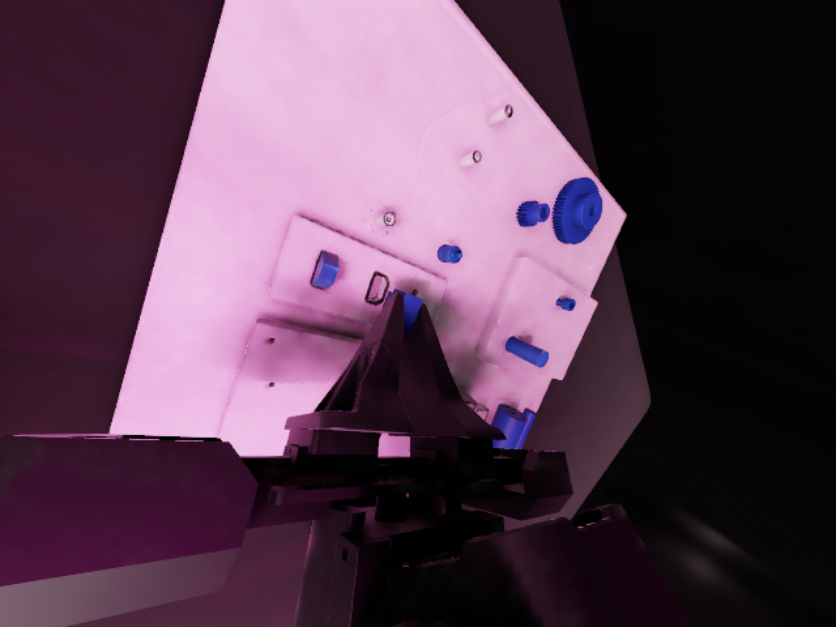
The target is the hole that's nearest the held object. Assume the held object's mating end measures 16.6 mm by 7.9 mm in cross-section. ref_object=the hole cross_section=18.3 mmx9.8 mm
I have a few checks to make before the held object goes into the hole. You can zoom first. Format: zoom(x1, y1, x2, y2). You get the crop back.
zoom(320, 260, 460, 400)
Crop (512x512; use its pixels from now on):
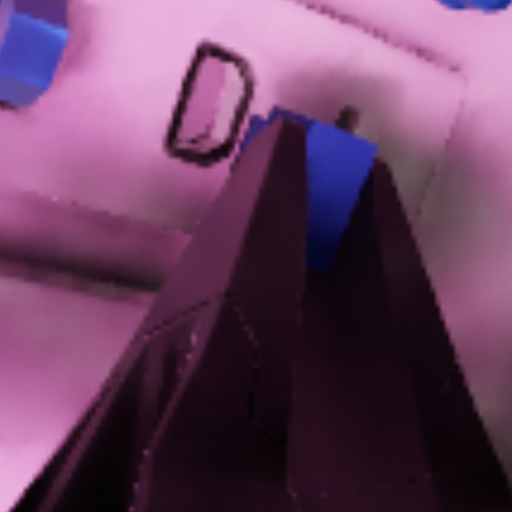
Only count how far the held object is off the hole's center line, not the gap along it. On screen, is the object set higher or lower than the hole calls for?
lower
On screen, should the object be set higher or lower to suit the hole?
higher
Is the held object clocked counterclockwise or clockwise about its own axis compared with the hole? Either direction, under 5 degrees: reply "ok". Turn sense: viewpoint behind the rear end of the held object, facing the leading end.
ok
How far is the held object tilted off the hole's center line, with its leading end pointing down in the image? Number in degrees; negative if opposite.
+3
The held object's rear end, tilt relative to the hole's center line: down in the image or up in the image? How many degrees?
3 degrees up
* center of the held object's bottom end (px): (254, 164)
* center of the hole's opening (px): (212, 108)
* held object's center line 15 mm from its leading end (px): (289, 182)
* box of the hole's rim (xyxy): [175, 57, 244, 154]
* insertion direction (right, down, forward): [-0.46, -0.27, 0.85]
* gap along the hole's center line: 19.4 mm
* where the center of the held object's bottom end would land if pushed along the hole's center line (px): (218, 140)
